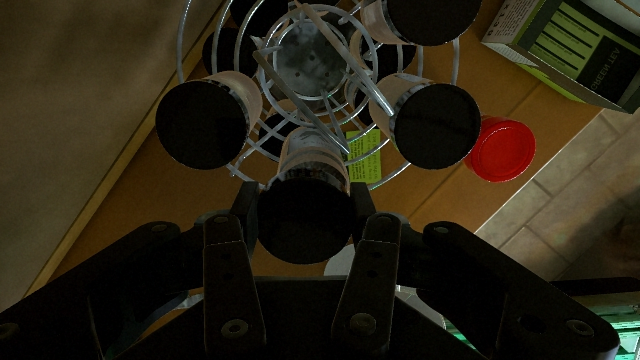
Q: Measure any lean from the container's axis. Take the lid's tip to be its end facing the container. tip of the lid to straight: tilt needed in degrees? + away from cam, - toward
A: +4°
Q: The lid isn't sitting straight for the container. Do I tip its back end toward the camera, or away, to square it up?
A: Toward
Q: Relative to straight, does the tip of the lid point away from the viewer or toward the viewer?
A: toward
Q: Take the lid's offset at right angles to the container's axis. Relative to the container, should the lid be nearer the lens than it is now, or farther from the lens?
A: Farther
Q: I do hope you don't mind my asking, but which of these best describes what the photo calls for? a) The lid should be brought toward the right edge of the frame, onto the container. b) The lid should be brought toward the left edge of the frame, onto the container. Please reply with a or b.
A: a
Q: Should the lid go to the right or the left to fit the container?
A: It should go to the right.
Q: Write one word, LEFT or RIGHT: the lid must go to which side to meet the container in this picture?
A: RIGHT
